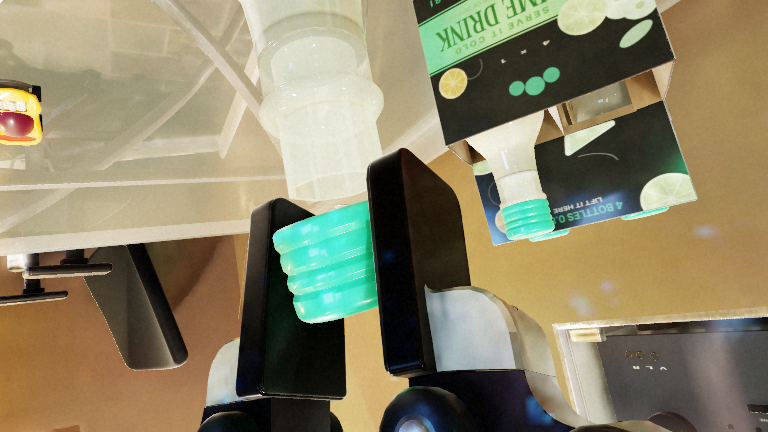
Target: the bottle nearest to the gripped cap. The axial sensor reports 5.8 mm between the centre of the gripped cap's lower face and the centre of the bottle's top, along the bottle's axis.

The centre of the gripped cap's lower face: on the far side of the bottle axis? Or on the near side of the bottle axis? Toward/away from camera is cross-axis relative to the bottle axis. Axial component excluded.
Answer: near side
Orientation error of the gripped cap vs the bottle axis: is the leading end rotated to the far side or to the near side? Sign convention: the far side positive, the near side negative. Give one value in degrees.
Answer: -9
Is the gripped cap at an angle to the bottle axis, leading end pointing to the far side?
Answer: no
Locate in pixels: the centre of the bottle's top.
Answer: (336, 186)
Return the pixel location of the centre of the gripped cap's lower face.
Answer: (337, 213)
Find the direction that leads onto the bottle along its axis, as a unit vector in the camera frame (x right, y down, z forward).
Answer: [-0.19, -0.96, 0.19]
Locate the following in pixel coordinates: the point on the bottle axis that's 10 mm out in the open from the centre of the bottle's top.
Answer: (345, 235)
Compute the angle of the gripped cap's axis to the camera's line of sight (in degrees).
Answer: 87°
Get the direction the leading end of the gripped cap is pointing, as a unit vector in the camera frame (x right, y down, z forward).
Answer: [-0.31, -0.95, 0.02]
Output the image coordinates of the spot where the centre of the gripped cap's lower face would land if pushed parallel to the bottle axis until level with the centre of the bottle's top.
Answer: (332, 184)
